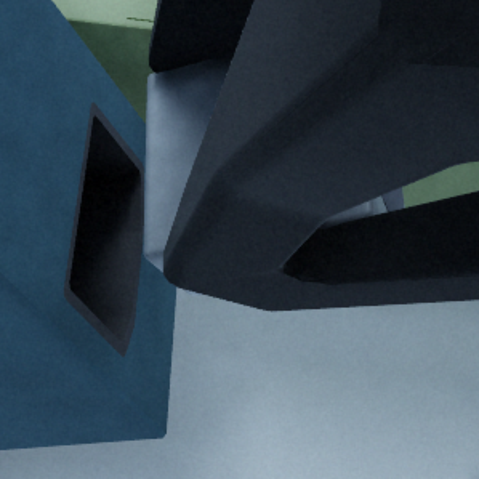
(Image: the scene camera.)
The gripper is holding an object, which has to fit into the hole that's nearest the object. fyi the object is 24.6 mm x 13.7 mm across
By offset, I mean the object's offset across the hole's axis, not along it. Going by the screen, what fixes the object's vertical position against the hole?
Bring it lower
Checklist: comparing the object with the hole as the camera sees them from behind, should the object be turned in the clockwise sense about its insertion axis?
Yes
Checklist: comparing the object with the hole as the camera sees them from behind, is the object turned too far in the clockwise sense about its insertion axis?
No
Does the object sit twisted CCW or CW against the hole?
It sits twisted 8.7° CCW.
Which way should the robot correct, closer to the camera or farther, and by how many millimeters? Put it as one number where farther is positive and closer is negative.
-1 mm
